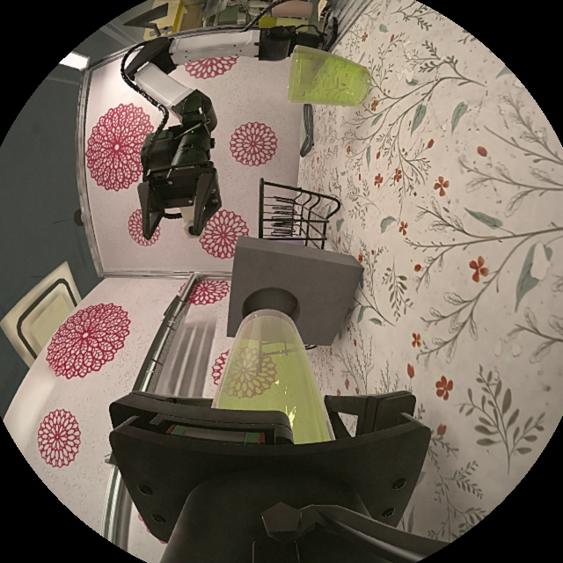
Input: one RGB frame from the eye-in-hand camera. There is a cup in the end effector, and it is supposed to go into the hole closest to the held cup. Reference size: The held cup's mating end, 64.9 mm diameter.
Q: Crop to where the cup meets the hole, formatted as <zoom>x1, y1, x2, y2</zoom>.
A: <zoom>150, 240, 390, 480</zoom>
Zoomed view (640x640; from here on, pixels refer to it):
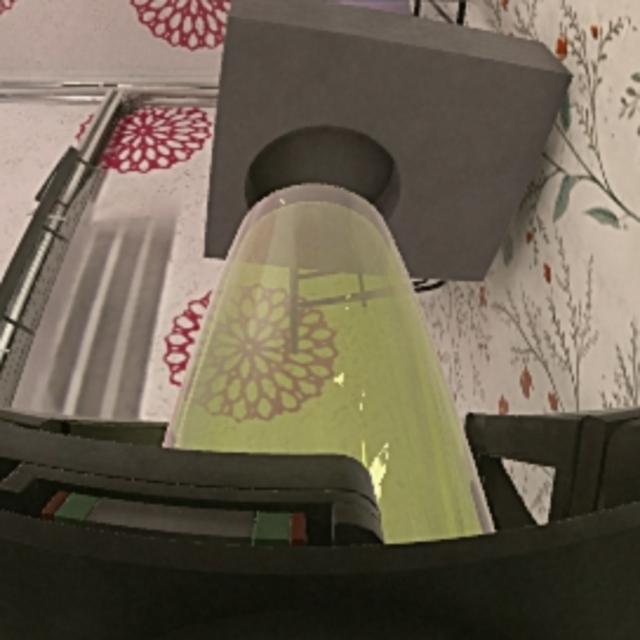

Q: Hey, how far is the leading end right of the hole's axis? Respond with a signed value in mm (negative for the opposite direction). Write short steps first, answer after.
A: Leading end at [313, 245], hole at [323, 192]
Gap along the axis ≈ 34.5 mm
Pushed straight in, it lands at [311, 193]
Its miss has a component of 11.7 px left
Scale that way ≈ 2.27 px/mm
Offset = 11.7 / 2.27 = 5.2 mm
Answer: -5.2

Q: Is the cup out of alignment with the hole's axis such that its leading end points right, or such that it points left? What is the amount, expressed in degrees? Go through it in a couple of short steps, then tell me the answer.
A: Leading end at [313, 245]
50 mm back along its center line: [315, 337]
If it were straight, that would be at [318, 346]
The difference has a component of 3.0 px left
At about 3.08 px/mm, that's 3.0 / 3.08 = 1.0 mm
Its rear end leans asin(1.0 / 50) = 1° that way, so its leading end points right
Answer: right, 1 degree
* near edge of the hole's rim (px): [319, 125]
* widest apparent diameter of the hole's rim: 156 px
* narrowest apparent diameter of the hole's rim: 124 px
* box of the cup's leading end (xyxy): [238, 182, 388, 300]
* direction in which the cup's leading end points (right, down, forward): [-0.06, -0.40, 0.91]
